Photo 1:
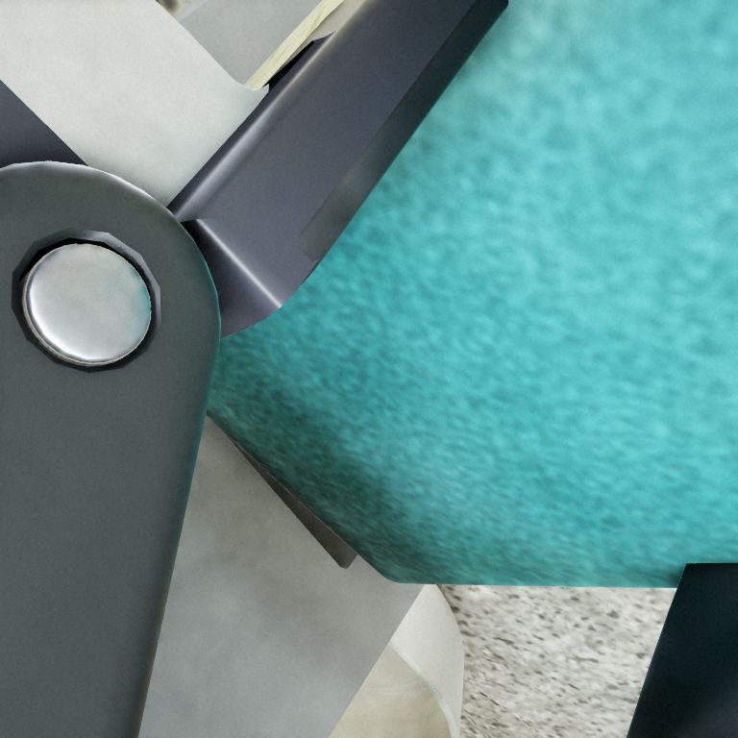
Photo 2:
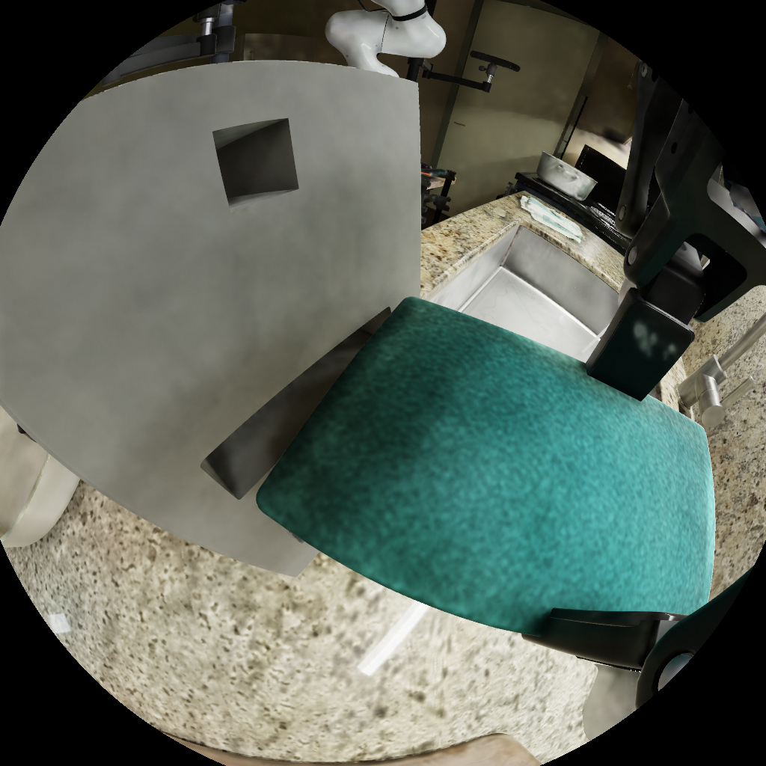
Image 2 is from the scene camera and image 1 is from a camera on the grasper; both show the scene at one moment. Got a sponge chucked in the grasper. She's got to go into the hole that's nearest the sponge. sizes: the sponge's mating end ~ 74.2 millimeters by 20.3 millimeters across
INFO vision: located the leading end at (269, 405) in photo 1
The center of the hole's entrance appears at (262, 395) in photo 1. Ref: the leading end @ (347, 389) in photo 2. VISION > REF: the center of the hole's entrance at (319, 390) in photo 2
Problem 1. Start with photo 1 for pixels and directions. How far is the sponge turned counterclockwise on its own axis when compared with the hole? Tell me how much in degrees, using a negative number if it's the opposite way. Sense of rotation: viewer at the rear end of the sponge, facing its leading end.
3
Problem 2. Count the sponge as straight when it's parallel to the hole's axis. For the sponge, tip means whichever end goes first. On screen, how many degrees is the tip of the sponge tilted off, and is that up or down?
11°, down
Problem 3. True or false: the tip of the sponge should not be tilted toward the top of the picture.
False
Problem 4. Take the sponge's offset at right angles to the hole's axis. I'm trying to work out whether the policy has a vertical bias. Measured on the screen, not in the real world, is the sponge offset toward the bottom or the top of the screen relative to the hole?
Bottom
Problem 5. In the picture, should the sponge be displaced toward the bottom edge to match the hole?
No
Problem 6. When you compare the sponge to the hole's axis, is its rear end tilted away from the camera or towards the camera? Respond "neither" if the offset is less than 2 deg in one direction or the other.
Towards
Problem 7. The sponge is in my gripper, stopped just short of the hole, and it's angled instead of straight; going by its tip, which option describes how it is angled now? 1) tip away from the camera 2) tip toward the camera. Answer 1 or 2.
1
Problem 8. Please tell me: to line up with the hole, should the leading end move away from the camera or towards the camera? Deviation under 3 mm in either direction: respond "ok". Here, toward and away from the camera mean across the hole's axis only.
Away
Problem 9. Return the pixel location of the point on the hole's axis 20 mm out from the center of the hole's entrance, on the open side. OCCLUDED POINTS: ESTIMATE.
(331, 398)
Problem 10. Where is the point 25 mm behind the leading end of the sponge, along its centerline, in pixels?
(359, 375)
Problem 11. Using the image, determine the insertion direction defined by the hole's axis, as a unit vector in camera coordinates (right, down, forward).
[-0.64, 0.00, 0.77]
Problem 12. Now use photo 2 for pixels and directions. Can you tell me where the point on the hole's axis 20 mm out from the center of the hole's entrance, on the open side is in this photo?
(376, 424)
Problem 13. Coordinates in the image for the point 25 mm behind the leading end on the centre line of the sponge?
(439, 428)
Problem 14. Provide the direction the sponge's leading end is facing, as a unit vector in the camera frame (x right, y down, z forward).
[-0.89, -0.37, 0.26]
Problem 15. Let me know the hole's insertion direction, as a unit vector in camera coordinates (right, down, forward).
[-0.80, -0.41, 0.43]
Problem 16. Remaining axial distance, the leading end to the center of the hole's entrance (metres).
0.0094 m
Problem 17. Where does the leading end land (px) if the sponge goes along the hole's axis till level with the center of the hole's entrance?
(321, 374)
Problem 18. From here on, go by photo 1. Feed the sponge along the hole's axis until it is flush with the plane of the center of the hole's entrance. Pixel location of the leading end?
(239, 403)
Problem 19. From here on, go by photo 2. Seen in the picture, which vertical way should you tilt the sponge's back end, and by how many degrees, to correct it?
Down, 6°
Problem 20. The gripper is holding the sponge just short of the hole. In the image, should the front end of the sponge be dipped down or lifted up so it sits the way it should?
up
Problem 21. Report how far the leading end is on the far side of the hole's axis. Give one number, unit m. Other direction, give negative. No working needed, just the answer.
-0.0028
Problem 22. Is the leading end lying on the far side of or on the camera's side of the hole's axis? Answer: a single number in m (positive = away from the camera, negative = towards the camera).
-0.0028
